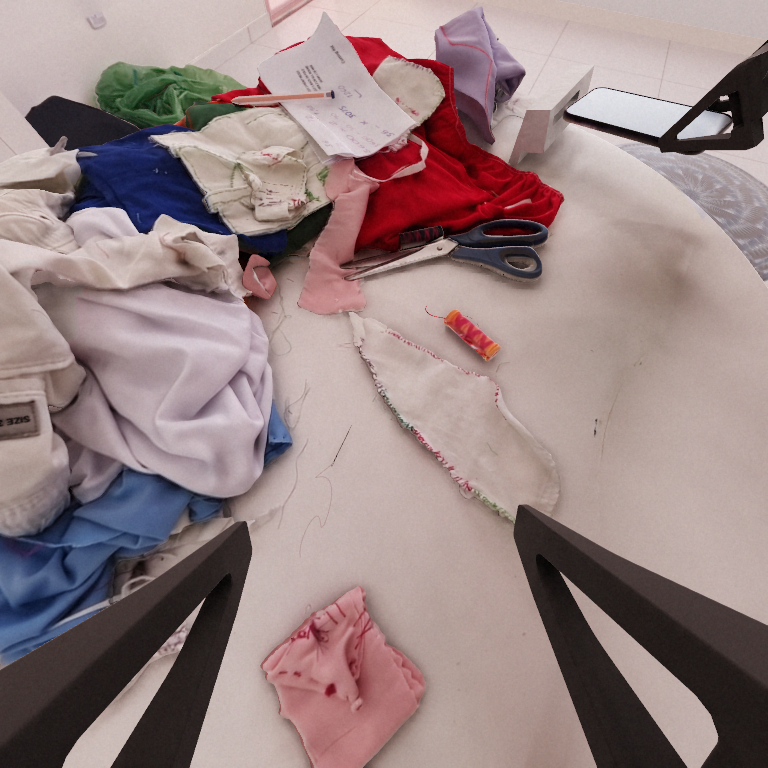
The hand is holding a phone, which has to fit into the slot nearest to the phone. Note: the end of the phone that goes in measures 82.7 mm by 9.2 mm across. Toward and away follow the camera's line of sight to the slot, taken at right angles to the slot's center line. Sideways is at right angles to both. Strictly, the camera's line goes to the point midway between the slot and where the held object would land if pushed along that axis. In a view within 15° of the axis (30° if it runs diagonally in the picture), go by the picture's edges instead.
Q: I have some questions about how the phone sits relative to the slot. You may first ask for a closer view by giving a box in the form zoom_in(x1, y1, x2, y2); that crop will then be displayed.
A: zoom_in(468, 0, 768, 300)
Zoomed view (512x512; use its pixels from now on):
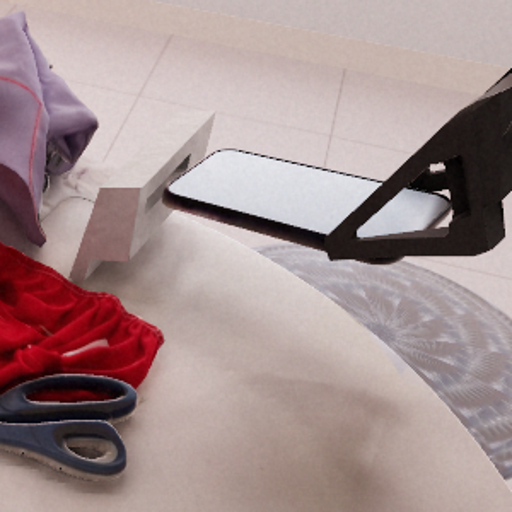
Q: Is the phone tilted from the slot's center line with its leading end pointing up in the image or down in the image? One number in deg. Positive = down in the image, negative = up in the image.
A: -11
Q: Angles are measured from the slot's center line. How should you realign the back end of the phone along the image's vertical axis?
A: Tilt it up
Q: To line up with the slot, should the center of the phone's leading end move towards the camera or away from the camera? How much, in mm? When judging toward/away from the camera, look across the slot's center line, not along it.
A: Hard to tell from this view: probably between 8.0 mm towards and 10.0 mm away. A closer look or another angle would help.
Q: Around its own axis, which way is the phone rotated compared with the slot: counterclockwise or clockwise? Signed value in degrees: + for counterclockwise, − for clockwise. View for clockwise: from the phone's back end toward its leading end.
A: 0
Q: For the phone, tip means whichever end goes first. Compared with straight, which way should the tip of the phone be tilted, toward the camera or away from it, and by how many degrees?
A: Toward the camera, 8°
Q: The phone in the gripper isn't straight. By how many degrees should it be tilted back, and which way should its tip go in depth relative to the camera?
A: 8°, tip toward the camera
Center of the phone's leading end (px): (186, 174)
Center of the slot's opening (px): (167, 183)
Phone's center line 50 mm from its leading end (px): (252, 190)
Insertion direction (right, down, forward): [-0.78, -0.41, 0.48]
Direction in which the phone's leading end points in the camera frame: [-0.67, -0.61, 0.42]
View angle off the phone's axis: 68°
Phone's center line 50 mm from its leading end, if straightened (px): (263, 173)
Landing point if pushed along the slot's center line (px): (170, 174)
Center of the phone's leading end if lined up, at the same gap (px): (184, 183)
